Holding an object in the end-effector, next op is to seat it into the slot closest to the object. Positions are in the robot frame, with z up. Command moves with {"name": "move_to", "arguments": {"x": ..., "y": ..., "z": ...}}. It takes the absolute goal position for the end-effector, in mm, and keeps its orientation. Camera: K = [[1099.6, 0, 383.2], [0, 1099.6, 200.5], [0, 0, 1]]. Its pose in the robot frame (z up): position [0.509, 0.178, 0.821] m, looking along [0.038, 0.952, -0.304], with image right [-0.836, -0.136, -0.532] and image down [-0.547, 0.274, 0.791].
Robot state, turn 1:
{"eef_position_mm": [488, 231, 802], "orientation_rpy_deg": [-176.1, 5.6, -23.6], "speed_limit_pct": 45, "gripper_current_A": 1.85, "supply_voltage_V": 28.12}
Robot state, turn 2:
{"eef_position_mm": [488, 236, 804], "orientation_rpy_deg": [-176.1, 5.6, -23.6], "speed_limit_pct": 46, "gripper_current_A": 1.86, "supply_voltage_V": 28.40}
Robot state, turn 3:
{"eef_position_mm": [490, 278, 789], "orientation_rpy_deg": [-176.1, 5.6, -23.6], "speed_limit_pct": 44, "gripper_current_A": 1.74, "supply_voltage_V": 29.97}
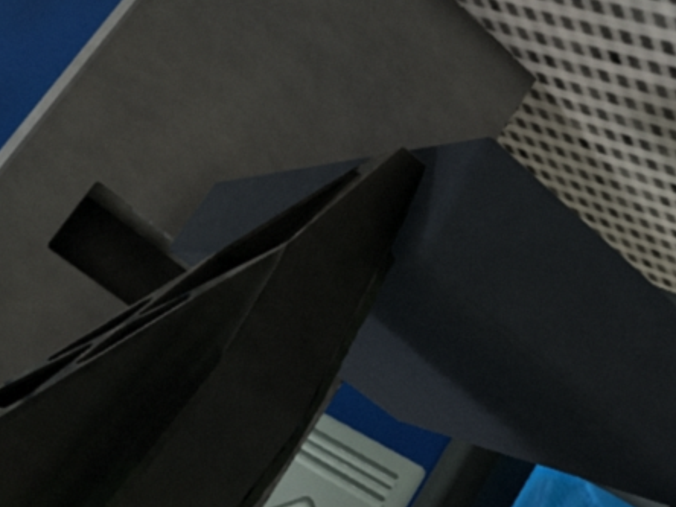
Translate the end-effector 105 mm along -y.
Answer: {"name": "move_to", "arguments": {"x": 490, "y": 173, "z": 789}}
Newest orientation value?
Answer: [-176.1, 5.6, -23.6]
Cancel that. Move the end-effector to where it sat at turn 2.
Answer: {"name": "move_to", "arguments": {"x": 488, "y": 236, "z": 804}}
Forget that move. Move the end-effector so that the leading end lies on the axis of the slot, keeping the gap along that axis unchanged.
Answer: {"name": "move_to", "arguments": {"x": 498, "y": 275, "z": 795}}
